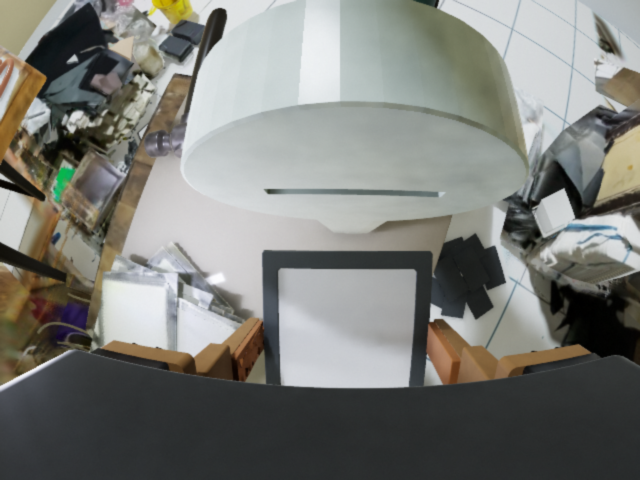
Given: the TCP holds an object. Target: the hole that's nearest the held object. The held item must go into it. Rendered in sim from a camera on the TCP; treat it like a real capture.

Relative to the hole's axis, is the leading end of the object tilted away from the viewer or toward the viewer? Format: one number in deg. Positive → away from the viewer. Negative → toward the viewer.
-8
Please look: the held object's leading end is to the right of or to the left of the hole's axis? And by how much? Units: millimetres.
left, 2.5 mm
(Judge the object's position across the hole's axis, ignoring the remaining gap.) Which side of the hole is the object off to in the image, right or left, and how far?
Left, 2.5 mm
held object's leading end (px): x=347, y=250
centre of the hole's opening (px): x=354, y=192
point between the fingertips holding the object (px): x=346, y=336
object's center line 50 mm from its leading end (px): x=345, y=371
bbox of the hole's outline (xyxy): [263, 189, 446, 197]
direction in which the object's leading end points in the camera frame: [0.00, -1.00, -0.02]
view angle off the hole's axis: 75°
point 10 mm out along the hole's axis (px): x=354, y=216
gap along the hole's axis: 23.3 mm
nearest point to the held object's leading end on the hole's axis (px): x=354, y=250
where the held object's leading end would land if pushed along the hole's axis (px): x=348, y=192
